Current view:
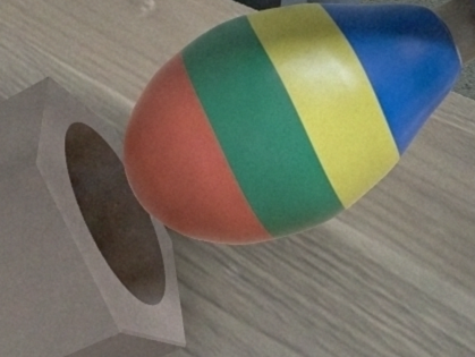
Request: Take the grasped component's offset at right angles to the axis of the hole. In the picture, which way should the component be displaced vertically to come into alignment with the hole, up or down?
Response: Down
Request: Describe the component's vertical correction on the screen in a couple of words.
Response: Move it down
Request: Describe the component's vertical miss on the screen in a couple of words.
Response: Too far up
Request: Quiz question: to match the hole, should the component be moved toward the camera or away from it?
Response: Away from it
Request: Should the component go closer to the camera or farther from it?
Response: Farther
